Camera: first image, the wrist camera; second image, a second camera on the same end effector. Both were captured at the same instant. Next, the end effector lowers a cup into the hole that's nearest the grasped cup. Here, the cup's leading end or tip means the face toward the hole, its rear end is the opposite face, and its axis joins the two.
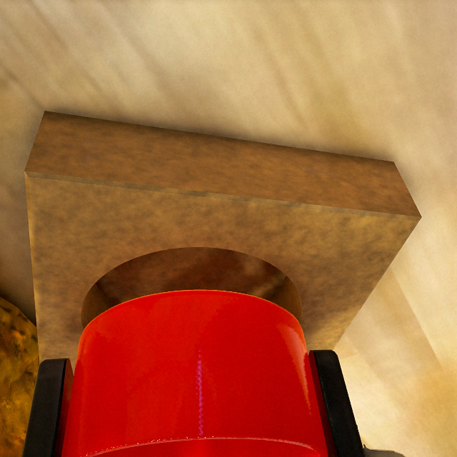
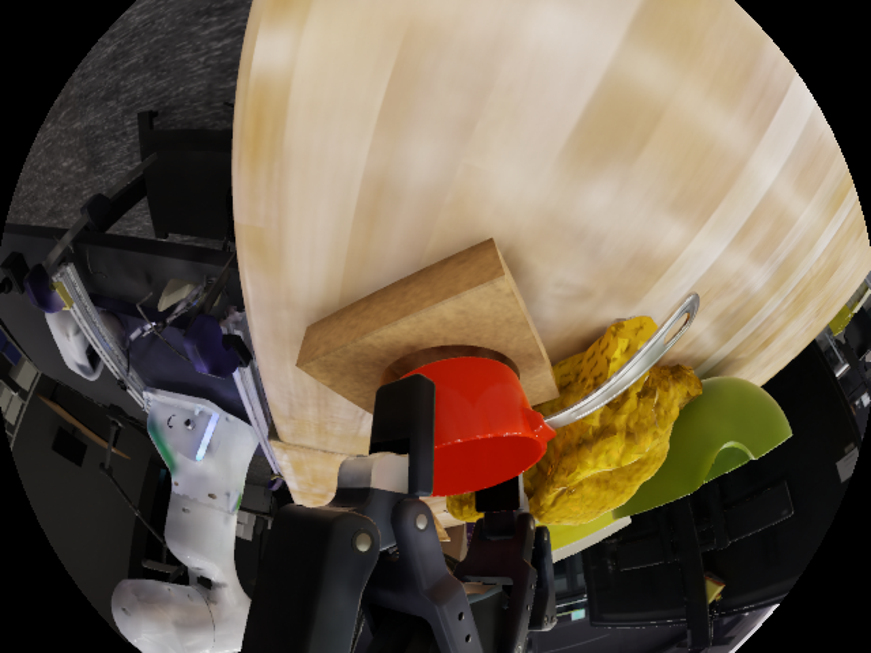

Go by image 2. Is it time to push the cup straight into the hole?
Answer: No. Swing the cup's rear end 7 degrees left and 5 degrees farther from the camera, pivoting on its leading end. Then guide it straight in.

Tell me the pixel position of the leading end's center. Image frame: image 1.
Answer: [193, 340]

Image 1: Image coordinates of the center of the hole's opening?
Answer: [193, 321]

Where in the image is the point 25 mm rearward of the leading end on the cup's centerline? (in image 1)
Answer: [195, 435]

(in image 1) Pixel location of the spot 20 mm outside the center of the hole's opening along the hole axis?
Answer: [195, 386]

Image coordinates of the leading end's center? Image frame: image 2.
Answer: [451, 401]

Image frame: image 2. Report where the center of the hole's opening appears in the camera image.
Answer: [450, 388]

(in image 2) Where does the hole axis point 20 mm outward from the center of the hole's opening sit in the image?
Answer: [453, 430]

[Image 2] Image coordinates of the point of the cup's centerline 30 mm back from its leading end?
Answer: [465, 465]

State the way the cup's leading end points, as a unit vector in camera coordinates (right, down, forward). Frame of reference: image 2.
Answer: [-0.16, -0.67, 0.72]

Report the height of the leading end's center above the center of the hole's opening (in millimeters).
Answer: 6.3 mm

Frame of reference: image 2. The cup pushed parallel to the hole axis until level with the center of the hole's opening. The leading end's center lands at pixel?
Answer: [450, 388]

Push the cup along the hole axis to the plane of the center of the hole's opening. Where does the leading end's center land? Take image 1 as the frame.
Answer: [192, 320]

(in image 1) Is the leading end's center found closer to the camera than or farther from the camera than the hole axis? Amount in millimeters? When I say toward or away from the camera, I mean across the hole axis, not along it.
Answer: Closer, 0.1 mm

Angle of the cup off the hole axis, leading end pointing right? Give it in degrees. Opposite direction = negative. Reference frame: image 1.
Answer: 0
